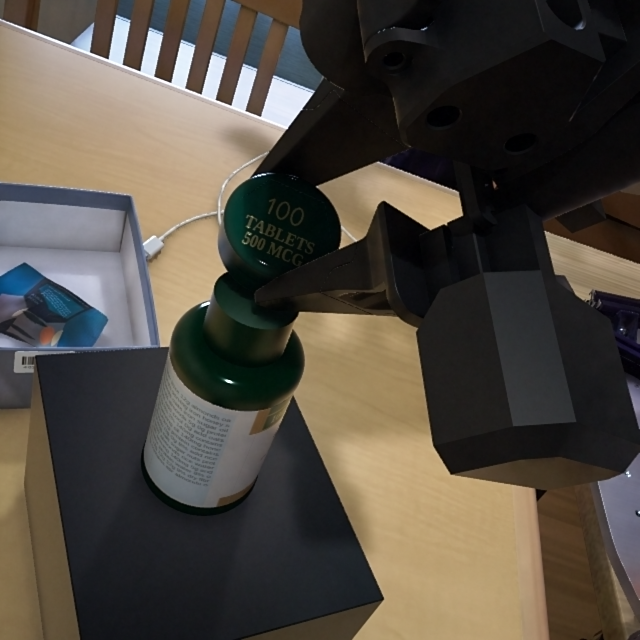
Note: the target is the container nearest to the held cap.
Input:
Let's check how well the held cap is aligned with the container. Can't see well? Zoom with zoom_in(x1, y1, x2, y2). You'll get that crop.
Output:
zoom_in(170, 170, 410, 410)
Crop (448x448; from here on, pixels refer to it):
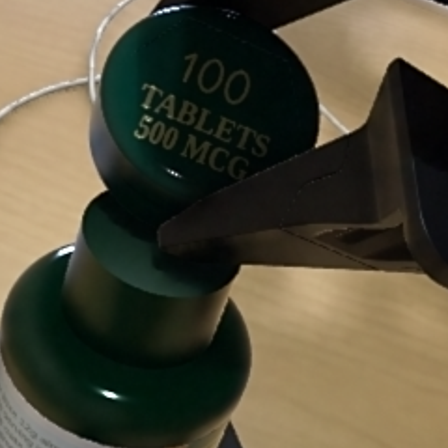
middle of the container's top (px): [163, 238]
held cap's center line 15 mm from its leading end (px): [211, 104]
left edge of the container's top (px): [83, 210]
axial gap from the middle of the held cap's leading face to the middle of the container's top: 14 mm
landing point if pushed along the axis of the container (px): [174, 200]

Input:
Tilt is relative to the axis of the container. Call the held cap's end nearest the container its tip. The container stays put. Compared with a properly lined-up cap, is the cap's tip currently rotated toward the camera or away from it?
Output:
The tip is rotated 23.3° away from the camera.

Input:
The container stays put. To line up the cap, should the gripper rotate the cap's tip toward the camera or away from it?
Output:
Rotate the tip 23.3° toward the camera.
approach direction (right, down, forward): [-0.31, 0.71, 0.64]
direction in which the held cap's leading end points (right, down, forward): [-0.27, 0.39, 0.88]

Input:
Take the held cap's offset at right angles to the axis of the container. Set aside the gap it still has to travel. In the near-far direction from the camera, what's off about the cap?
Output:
It's too far from the camera.

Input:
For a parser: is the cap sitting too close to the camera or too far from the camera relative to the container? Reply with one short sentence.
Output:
It is too far from the camera.
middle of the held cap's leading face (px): [193, 144]
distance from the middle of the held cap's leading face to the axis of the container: 12 mm
